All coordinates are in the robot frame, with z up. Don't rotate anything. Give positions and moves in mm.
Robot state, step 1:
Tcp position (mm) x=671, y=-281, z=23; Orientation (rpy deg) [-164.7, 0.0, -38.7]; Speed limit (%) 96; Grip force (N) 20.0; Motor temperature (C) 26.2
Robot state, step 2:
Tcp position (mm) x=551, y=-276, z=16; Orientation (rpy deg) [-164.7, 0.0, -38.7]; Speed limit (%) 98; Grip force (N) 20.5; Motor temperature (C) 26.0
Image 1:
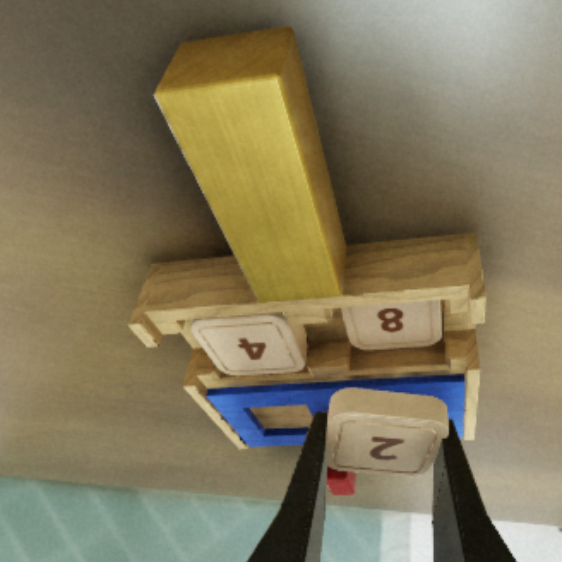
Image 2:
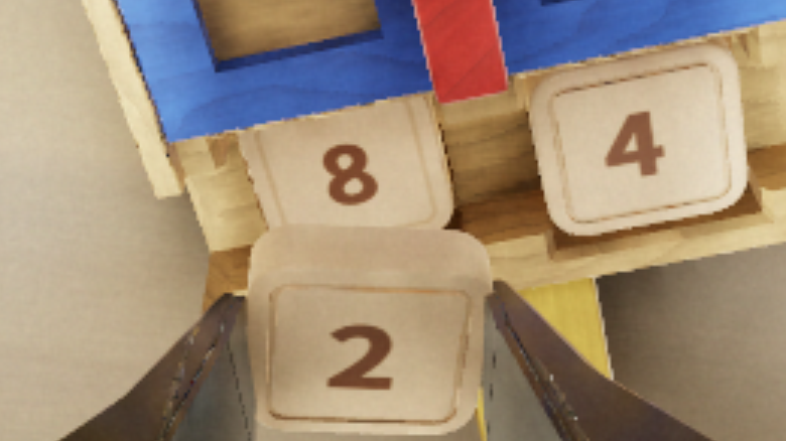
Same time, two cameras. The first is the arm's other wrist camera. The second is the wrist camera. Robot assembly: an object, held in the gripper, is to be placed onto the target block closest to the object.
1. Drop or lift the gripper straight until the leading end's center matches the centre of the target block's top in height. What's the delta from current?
x=0, y=0, z=-32
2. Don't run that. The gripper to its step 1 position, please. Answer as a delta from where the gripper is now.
x=120, y=-5, z=7
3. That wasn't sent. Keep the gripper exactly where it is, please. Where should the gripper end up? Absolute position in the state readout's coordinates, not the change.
x=551, y=-276, z=16
